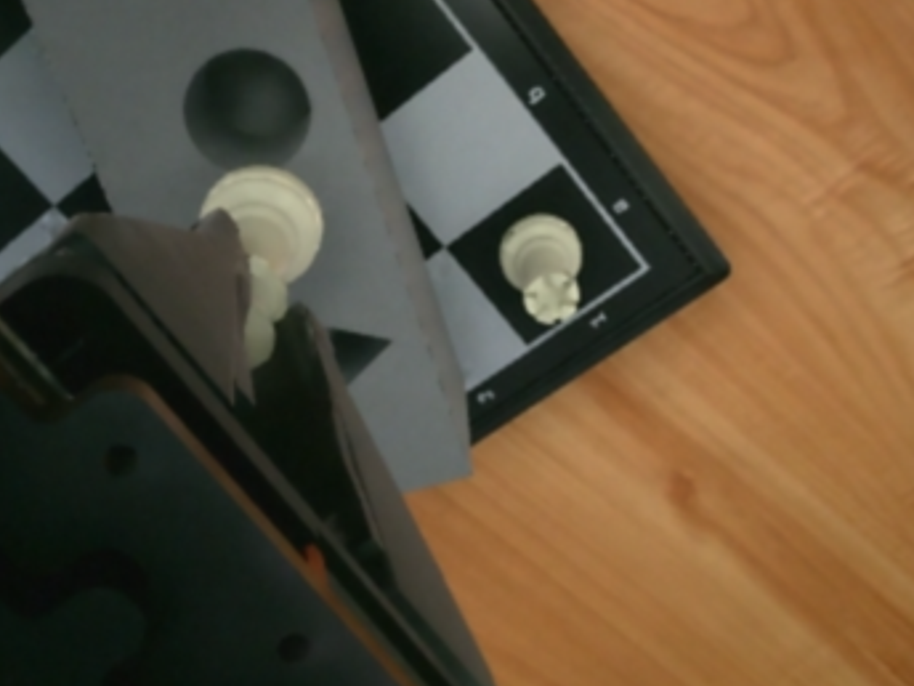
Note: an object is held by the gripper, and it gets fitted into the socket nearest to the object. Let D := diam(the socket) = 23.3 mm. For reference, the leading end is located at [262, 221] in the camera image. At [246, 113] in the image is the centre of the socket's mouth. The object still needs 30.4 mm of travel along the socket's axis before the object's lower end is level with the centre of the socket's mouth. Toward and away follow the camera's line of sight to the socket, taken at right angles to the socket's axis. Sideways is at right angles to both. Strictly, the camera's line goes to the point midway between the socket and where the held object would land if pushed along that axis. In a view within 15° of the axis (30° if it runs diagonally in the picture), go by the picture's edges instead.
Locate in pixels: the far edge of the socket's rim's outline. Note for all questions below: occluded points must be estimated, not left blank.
[225, 170]
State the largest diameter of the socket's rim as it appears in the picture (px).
130
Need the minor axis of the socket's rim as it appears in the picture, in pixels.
123
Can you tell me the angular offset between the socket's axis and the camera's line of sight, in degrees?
16
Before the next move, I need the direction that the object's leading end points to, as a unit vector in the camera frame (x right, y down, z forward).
[0.10, -0.50, 0.86]
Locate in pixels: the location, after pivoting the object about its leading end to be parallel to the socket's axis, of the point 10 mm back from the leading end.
[255, 242]
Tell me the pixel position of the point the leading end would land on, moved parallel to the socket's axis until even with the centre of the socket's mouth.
[280, 165]
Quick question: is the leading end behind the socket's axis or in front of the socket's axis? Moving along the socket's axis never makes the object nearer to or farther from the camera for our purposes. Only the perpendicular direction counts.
Behind
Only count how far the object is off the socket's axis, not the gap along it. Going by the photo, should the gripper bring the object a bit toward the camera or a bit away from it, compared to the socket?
A bit toward the camera, 6.9 mm.
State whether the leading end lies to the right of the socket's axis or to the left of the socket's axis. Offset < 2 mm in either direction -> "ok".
Right
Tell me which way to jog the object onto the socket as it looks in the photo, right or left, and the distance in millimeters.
Left, 9.1 millimeters
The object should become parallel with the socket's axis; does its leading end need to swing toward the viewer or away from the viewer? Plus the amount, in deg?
5° away
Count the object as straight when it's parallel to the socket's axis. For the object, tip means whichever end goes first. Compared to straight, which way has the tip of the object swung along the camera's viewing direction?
Toward the camera
